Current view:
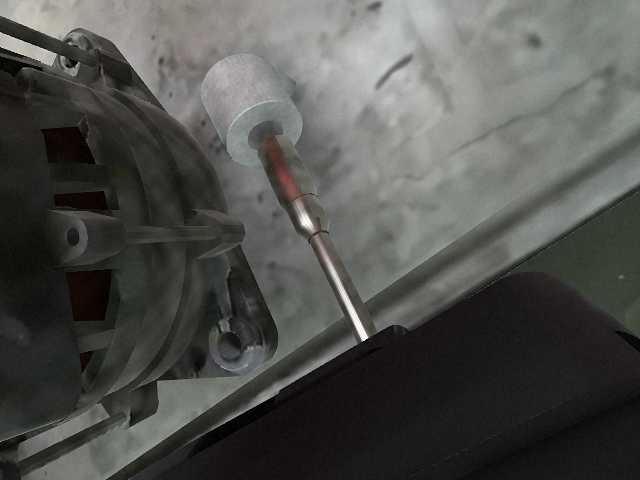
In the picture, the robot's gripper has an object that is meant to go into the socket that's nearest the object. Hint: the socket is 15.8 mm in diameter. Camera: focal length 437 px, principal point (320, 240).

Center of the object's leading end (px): (274, 148)
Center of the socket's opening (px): (265, 135)
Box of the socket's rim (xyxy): [247, 120, 283, 150]
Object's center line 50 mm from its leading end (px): (323, 248)
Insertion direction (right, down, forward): [-0.44, -0.77, 0.47]
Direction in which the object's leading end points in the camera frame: [-0.39, -0.79, 0.47]
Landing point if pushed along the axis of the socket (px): (264, 131)
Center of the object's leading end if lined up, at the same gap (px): (275, 152)

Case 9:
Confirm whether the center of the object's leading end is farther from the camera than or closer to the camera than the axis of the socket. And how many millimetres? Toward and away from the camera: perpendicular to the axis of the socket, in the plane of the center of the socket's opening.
Closer, 2.4 mm

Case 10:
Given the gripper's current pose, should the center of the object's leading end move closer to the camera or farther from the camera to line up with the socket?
Farther

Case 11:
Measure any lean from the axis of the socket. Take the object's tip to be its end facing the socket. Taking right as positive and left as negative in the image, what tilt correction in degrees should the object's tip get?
-3°

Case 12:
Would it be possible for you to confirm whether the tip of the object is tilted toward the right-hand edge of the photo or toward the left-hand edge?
It is tilted toward the right-hand edge.
